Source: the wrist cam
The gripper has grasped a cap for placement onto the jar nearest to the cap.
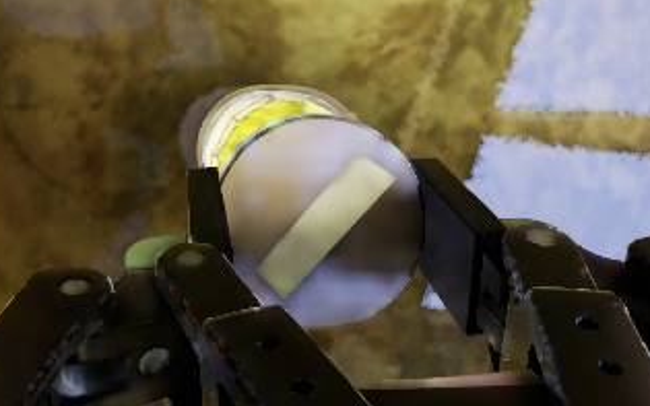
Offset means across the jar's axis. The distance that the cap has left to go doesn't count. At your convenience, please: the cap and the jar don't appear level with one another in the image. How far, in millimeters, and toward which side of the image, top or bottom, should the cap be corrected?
Toward the top, 7.8 mm
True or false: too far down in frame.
True
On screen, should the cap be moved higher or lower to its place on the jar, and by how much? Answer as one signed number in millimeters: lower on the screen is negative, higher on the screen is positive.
+7.8 mm
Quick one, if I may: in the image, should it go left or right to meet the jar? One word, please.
left
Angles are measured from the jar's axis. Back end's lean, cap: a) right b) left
b
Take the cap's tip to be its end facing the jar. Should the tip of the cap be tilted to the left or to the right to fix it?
The tip should be tilted to the left.
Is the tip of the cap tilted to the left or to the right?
The tip is tilted to the right.
